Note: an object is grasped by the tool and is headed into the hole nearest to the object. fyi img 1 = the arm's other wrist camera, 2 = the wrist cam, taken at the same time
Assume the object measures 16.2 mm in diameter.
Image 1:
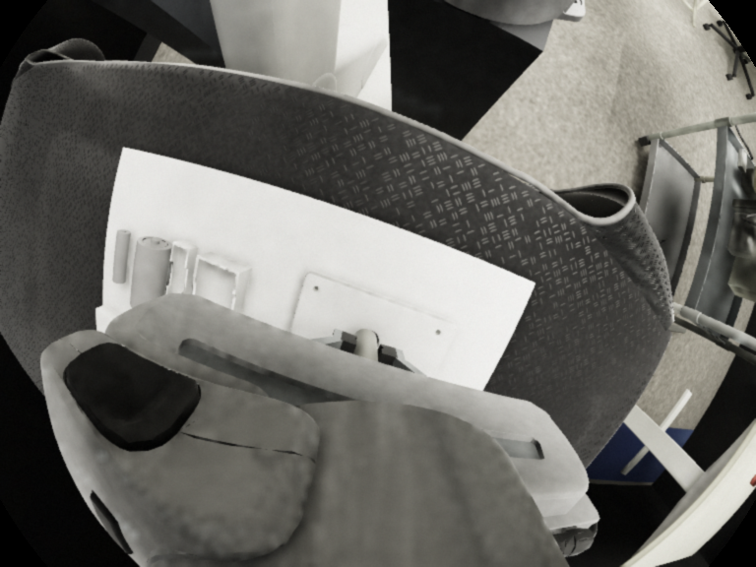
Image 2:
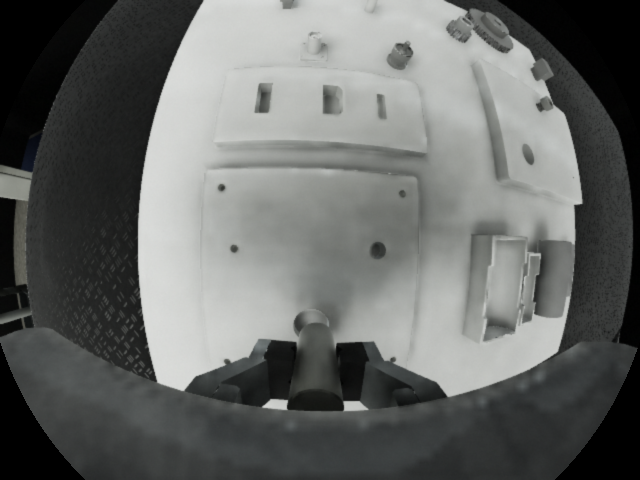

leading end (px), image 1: (364, 339)
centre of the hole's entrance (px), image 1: (366, 340)
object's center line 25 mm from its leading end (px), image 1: (364, 355)
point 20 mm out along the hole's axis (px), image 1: (364, 353)
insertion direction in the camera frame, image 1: [0.05, -0.22, 0.97]
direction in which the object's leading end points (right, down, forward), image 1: [-0.03, -0.21, 0.98]
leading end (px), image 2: (316, 337)
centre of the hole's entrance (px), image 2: (311, 325)
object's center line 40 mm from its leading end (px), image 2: (315, 391)
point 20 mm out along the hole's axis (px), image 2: (313, 343)
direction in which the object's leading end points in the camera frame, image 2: [-0.01, -0.04, 1.00]
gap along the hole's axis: 6.6 mm
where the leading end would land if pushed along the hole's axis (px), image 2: (315, 332)
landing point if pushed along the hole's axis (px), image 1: (365, 335)

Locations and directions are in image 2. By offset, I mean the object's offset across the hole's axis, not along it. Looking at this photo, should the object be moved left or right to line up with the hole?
It should be moved left.

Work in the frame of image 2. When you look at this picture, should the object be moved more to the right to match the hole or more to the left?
left

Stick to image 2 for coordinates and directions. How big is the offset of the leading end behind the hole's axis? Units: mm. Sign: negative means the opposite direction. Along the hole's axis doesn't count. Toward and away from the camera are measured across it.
3.8

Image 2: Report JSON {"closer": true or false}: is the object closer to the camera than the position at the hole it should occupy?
{"closer": false}

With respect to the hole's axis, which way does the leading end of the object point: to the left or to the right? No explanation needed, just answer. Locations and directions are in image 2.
right

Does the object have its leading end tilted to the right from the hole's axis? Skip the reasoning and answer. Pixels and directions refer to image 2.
yes

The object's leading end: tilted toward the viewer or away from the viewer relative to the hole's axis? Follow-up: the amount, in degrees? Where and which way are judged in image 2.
toward, 1°

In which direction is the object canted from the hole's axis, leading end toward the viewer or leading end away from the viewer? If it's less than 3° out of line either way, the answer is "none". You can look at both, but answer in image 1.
none

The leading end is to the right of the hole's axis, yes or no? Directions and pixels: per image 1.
no
